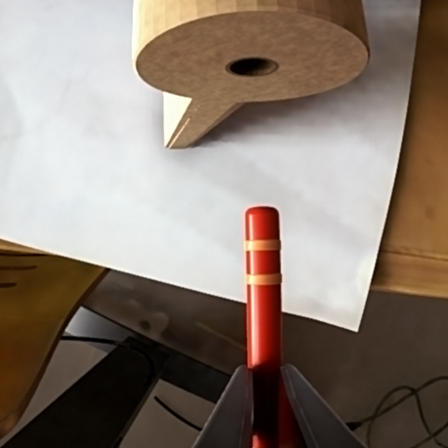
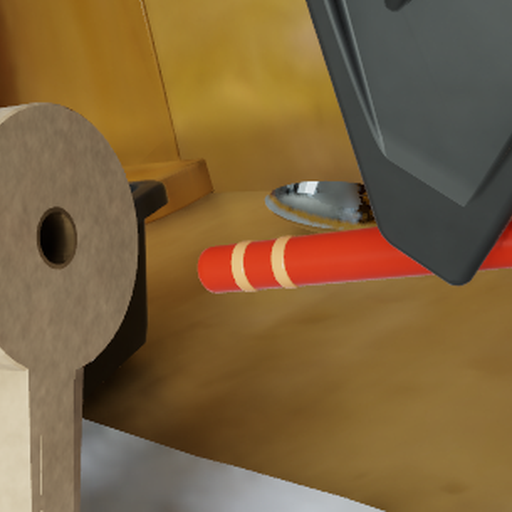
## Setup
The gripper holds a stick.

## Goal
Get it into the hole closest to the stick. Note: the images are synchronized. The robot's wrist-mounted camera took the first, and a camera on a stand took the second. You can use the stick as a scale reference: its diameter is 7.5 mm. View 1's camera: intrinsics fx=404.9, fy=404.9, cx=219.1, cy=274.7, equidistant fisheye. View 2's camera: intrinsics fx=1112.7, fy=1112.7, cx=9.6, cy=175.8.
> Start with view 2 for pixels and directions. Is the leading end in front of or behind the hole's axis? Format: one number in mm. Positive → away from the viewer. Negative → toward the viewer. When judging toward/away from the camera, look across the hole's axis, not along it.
3
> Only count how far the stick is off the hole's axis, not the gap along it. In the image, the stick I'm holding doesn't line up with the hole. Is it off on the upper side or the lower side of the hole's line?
lower
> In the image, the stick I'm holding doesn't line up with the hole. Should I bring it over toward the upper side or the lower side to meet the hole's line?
upper
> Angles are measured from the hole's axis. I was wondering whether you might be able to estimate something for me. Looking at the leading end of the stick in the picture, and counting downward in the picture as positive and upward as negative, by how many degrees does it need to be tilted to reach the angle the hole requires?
-4.1°
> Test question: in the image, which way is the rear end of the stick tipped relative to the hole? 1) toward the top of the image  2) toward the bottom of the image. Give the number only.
1
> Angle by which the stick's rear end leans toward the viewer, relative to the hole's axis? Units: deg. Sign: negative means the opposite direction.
1.4
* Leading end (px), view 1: (261, 207)
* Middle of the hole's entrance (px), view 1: (252, 67)
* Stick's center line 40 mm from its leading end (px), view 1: (265, 396)
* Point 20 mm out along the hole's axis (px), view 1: (257, 164)
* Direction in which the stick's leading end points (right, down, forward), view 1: [-0.03, -1.00, -0.04]
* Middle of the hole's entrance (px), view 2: (57, 238)
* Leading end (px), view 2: (207, 270)
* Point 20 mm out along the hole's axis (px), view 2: (153, 233)
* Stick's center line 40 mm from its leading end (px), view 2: (463, 244)
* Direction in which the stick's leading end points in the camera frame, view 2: [-0.71, 0.14, 0.69]
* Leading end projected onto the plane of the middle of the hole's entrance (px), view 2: (68, 272)
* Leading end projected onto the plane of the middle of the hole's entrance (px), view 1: (255, 78)
